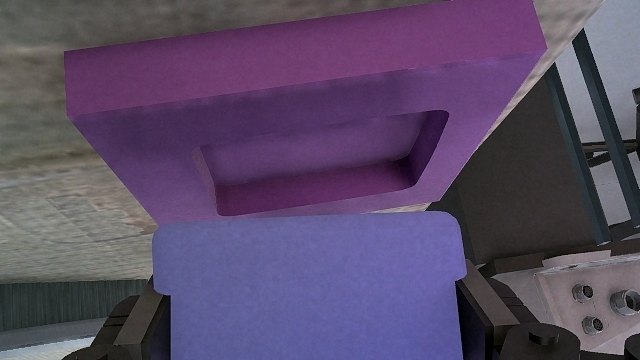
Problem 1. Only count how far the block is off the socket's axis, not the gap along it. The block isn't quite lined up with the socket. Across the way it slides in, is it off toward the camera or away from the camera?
toward
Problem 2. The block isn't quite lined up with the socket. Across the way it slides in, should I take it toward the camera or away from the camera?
away
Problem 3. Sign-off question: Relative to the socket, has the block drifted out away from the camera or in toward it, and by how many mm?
In toward the camera, 20 mm
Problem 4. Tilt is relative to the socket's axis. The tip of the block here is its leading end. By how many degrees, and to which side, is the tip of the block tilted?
7° to the right
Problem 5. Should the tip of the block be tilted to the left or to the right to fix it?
The tip should be tilted to the left.
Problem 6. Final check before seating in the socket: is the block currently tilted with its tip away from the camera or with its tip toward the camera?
It is tilted with its tip 6° toward the camera.
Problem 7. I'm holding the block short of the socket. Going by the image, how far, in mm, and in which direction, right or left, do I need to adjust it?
7 mm, right
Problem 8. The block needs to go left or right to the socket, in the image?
Right
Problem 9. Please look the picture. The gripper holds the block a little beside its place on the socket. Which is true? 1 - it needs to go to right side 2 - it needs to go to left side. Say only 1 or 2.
1
